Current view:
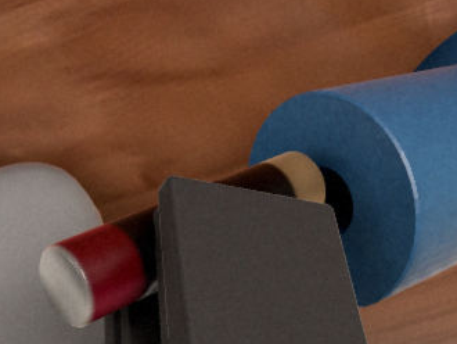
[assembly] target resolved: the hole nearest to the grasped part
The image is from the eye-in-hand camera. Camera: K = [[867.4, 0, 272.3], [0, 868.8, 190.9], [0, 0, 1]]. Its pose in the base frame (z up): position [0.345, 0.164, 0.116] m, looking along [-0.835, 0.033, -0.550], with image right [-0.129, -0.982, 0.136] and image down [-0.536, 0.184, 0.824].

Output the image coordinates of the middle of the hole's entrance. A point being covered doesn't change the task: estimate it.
(324, 202)
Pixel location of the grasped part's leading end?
(307, 181)
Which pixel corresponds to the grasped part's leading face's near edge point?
(329, 173)
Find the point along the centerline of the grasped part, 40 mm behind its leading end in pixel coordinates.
(93, 274)
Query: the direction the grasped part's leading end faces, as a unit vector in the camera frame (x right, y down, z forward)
[0.67, -0.29, 0.68]
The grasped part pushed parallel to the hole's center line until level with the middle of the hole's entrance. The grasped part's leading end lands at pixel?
(319, 177)
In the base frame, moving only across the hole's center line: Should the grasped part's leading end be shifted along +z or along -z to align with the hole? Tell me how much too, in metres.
+z, 0.0031 m
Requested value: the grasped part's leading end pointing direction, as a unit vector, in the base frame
[-0.50, -0.69, -0.52]
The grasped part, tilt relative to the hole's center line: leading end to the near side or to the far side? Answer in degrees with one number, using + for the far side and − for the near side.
-2
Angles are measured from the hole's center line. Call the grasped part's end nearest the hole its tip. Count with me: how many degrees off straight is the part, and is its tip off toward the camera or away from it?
2 degrees, toward the camera.
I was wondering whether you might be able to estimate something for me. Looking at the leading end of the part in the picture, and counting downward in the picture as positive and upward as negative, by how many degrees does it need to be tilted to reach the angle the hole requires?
+5°
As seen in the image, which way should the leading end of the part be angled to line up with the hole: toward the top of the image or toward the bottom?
bottom
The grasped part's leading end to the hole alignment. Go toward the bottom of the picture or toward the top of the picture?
Down
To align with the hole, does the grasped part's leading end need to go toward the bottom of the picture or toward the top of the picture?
Down
